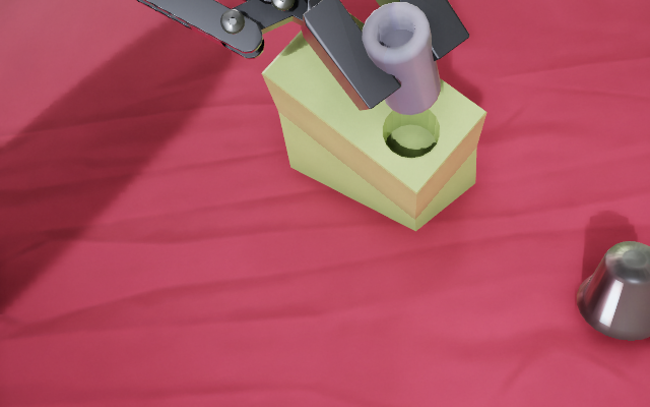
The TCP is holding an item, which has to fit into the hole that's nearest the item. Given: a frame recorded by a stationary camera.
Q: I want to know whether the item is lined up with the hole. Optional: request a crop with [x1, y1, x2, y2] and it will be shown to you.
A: [340, 0, 580, 240]
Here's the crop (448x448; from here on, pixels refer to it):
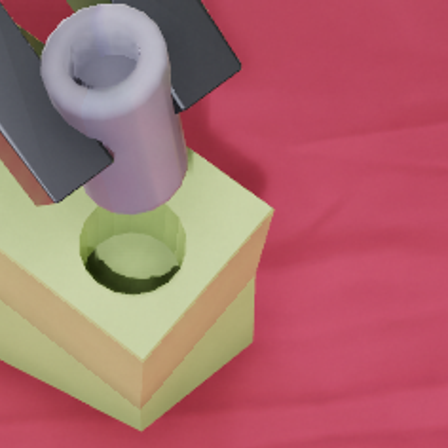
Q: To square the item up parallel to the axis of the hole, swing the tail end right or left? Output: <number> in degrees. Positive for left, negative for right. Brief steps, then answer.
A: Leading end at x=133, y=167
20 mm back along its center line: x=108, y=80
If it were straight, that would be at x=135, y=85
The difference has a component of 27.3 px left
At about 10.08 px/mm, that's 27.3 / 10.08 = 2.7 mm
Its tail end leans asin(2.7 / 20) = 8° that way, so its leading end points right
=> -8
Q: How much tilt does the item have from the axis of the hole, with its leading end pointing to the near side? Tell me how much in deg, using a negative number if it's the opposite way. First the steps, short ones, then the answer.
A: Leading end at x=133, y=167
20 mm back along its center line: x=108, y=80
If it were straight, that would be at x=135, y=85
The difference has a component of 5.8 px to the far side
At about 9.11 px/mm, that's 5.8 / 9.11 = 0.6 mm
Its tail end leans asin(0.6 / 20) = 2° that way, so its leading end points to the near side
=> 2
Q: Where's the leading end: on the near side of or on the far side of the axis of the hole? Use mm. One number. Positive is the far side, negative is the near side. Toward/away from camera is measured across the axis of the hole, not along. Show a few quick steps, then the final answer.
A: Leading end at x=133, y=167, hole at x=132, y=243
Gap along the axis ≈ 16.5 mm
Pushed straight in, it lands at x=132, y=221
Its miss has a component of 22.3 px to the far side
Scale that way ≈ 7.46 px/mm
Offset = 22.3 / 7.46 = 3.0 mm
=> 3.0
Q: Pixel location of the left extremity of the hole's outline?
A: x=78, y=243
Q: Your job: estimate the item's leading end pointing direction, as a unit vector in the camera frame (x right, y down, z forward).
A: [0.24, 0.29, 0.93]
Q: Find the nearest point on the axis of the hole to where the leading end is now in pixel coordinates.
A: x=133, y=192
